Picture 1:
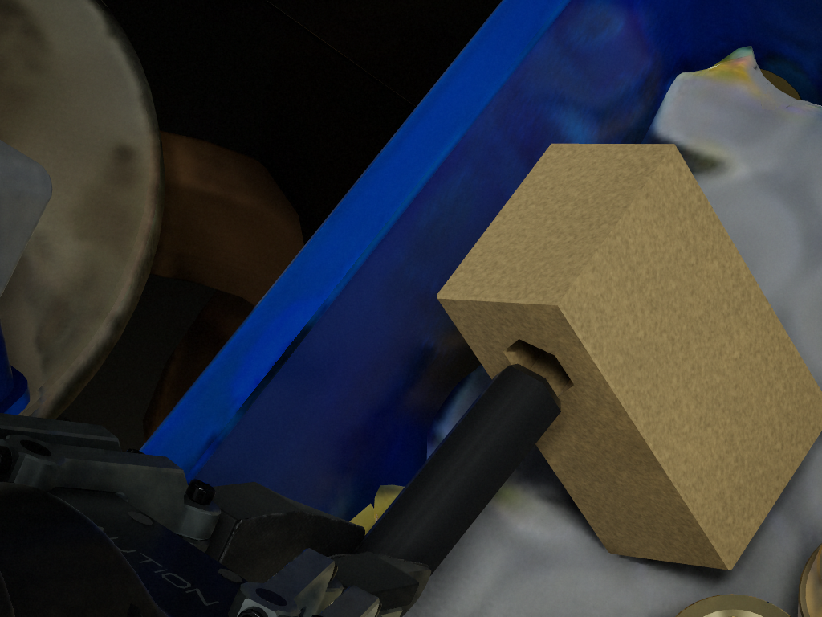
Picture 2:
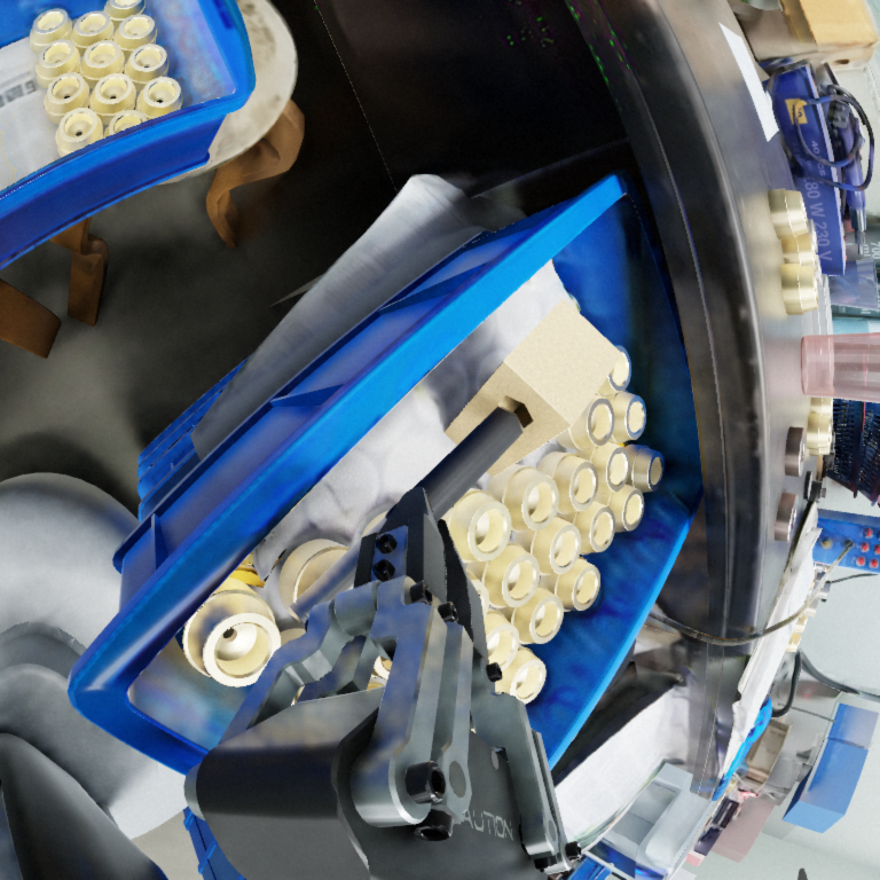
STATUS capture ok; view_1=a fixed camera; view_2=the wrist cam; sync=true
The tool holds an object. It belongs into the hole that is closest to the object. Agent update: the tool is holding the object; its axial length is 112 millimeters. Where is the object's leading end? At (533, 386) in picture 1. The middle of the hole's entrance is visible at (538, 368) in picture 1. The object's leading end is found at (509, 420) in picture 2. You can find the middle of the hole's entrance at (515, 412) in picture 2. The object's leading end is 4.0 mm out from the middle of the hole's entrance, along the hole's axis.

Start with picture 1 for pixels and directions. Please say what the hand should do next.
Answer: Tilt the object's rear end 3 degrees right and 2 degrees towards the camera, pivoting on its leading end. Move the object 1.5 mm left and 0.7 mm towards the camera. Then push it straight in.
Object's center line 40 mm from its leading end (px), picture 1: (424, 522)
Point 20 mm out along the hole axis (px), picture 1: (489, 436)
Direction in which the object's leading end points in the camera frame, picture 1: [0.58, -0.69, 0.43]
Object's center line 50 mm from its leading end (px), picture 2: (427, 502)
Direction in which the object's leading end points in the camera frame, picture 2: [0.66, -0.62, 0.42]
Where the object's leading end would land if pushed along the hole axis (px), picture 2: (514, 414)
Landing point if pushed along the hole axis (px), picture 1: (543, 373)

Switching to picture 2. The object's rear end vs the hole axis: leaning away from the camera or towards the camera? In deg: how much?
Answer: Towards, 1 degree

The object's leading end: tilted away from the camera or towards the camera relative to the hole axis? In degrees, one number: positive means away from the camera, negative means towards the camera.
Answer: 1

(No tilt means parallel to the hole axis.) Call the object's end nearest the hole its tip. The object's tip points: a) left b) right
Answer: b

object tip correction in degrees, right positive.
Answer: -4
